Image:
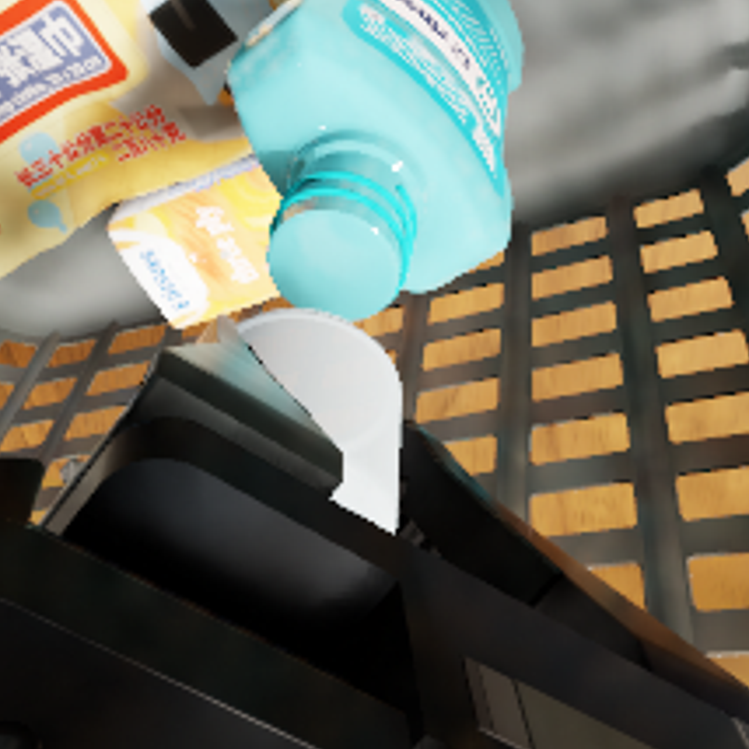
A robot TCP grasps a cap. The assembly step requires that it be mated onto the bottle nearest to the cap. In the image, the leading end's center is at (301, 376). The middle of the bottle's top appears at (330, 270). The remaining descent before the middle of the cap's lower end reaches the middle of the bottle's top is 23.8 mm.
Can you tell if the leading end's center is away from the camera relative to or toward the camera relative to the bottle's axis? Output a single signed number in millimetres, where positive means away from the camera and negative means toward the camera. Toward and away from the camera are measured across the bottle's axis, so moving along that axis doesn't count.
5.6

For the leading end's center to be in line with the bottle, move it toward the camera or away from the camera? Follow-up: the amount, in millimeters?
5.6 mm toward

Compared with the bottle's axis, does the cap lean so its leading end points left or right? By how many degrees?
7.6° left

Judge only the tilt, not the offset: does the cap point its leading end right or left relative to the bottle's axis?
left
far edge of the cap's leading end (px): (282, 435)
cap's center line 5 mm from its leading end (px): (299, 396)
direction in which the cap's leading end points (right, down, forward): [0.10, -0.49, 0.86]
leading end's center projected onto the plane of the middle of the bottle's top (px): (328, 294)
